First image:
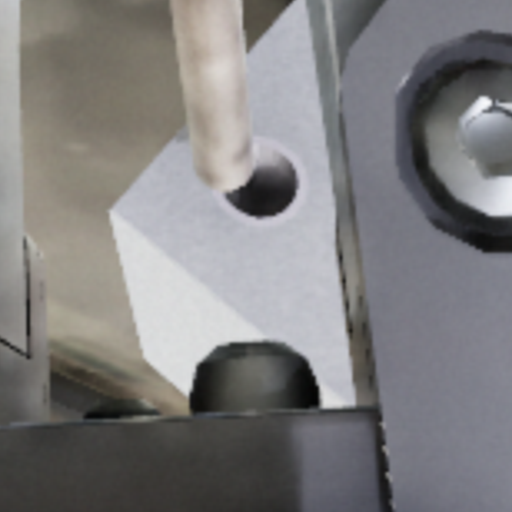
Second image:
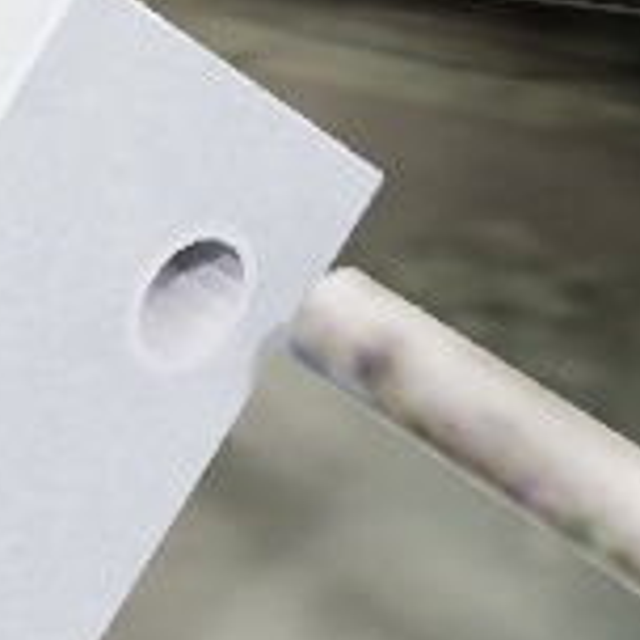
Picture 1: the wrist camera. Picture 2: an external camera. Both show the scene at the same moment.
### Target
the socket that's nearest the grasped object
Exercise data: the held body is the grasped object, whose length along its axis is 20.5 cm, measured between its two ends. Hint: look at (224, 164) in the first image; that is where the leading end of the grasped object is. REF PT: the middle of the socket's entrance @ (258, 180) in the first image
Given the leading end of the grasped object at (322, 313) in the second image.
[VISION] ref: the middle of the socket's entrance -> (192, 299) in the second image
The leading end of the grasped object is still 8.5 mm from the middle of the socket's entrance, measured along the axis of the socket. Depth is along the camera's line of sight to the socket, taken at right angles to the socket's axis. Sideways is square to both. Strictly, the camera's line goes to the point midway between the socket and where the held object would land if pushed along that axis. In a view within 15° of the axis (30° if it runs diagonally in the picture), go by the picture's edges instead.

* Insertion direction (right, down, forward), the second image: [-0.68, -0.43, 0.59]
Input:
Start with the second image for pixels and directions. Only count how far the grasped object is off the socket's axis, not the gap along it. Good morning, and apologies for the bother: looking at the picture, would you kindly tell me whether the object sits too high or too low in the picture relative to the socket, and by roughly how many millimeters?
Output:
Too high, by 4.0 mm
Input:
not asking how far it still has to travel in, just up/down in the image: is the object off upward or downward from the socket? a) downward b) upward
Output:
b
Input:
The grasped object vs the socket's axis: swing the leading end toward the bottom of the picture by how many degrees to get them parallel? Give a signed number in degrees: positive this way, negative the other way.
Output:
0
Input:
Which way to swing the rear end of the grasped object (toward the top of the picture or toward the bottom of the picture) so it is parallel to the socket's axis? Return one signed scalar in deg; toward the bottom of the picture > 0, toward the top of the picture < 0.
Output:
0
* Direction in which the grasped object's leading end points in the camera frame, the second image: [-0.68, -0.44, 0.59]
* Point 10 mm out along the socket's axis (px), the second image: (294, 368)
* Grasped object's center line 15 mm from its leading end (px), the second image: (491, 423)
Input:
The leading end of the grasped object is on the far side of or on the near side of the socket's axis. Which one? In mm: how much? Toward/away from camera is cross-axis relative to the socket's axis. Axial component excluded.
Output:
1.3 mm to the far side
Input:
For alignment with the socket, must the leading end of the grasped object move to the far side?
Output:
No
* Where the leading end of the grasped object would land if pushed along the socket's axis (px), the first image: (228, 197)
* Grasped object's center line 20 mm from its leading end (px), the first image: (212, 78)
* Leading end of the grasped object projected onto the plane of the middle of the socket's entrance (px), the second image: (234, 256)
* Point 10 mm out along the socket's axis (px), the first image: (254, 141)
